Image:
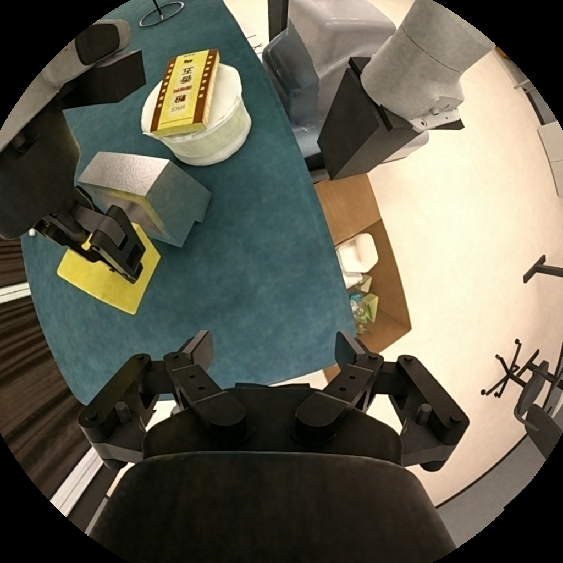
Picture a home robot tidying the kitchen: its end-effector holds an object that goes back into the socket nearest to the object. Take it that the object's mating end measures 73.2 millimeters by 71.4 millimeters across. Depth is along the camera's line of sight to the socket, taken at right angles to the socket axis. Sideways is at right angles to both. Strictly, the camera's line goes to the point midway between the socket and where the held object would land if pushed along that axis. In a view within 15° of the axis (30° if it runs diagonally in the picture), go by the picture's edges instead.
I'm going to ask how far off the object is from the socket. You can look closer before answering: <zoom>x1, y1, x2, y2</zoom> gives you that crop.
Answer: <zoom>70, 140, 260, 330</zoom>
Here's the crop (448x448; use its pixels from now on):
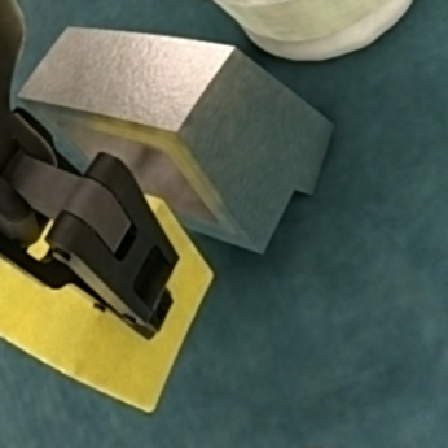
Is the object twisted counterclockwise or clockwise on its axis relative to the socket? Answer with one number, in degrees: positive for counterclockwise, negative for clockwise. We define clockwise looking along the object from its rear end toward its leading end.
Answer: -1
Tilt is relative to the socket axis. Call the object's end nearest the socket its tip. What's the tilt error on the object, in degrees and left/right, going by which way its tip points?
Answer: 4° right
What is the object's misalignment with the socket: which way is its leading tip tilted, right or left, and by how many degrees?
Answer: Right, 4 degrees
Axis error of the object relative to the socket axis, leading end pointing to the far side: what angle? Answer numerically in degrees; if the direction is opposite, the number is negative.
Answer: +4
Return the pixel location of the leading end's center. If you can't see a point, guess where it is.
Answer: (135, 219)
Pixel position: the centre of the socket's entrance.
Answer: (138, 174)
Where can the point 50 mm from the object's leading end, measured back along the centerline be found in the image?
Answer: (82, 319)
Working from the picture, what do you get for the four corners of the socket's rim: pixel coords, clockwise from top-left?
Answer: (51, 119), (163, 147), (224, 226), (121, 192)
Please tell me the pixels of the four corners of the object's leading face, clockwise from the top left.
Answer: (50, 160), (164, 197), (218, 275), (115, 234)
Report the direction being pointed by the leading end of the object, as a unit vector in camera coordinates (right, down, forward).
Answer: [0.29, -0.89, 0.35]
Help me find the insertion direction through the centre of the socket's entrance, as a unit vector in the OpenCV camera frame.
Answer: [0.30, -0.92, 0.26]
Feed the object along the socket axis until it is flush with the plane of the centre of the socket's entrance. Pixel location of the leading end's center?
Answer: (155, 181)
